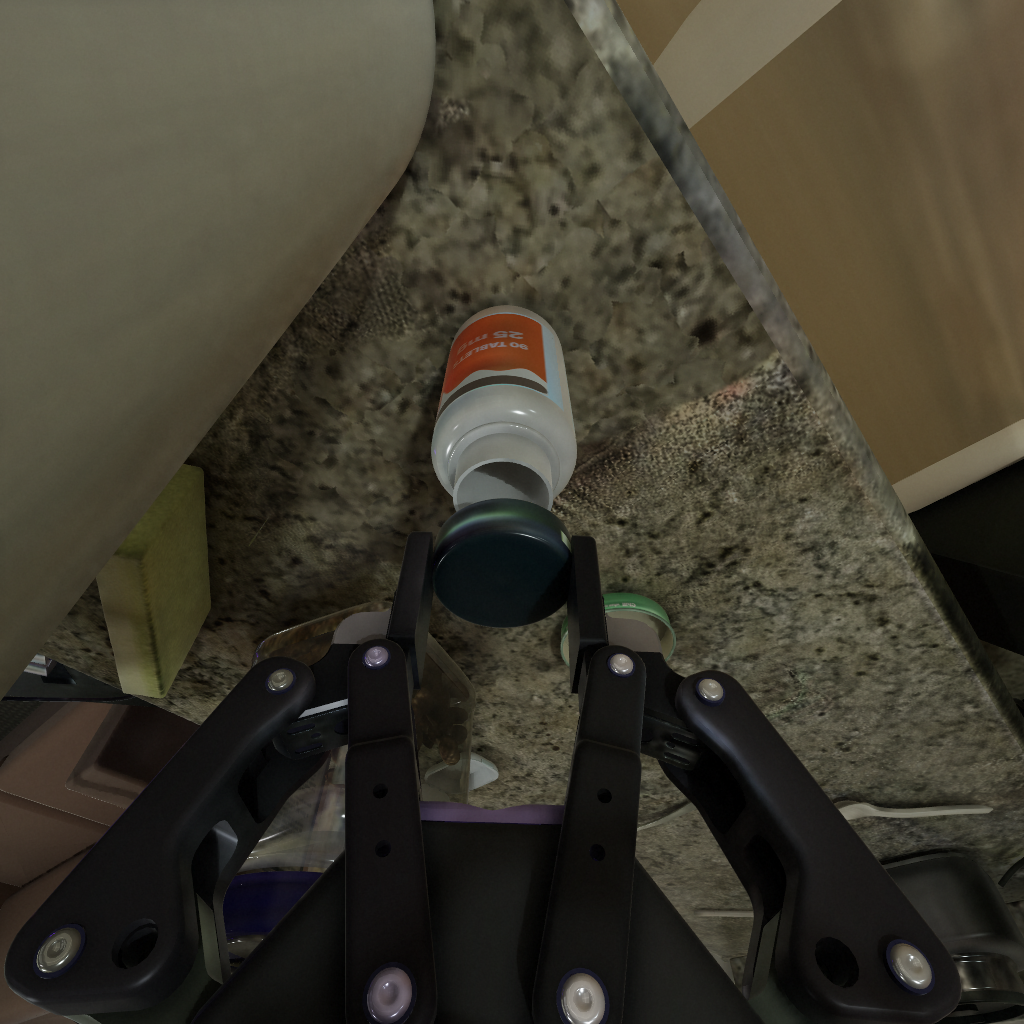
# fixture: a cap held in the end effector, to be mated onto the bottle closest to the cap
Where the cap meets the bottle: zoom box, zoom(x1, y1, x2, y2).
zoom(380, 430, 580, 630)
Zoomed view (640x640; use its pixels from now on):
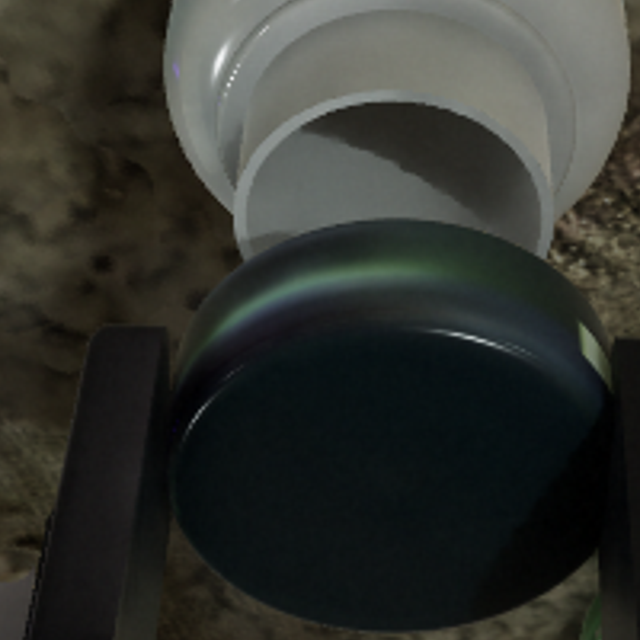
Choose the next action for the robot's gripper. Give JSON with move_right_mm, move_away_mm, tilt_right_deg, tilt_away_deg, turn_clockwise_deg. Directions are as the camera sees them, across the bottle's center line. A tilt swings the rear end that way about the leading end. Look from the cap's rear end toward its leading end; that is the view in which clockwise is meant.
{"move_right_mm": -0.5, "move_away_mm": -3.6, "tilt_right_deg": -1, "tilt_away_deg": -1, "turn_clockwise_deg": 0}
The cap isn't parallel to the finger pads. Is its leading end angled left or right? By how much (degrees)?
Left, 2°
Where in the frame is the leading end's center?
(395, 385)
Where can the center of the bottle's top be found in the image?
(393, 223)
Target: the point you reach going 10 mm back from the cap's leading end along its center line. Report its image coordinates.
(396, 465)
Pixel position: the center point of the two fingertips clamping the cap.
(395, 403)
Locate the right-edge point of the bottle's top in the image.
(555, 227)
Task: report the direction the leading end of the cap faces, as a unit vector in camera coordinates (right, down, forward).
[-0.01, -0.64, 0.76]
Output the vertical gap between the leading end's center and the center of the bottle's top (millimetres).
19 mm
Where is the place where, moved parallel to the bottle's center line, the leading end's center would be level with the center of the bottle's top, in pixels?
(398, 252)
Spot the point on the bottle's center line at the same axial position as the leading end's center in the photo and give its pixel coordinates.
(390, 356)
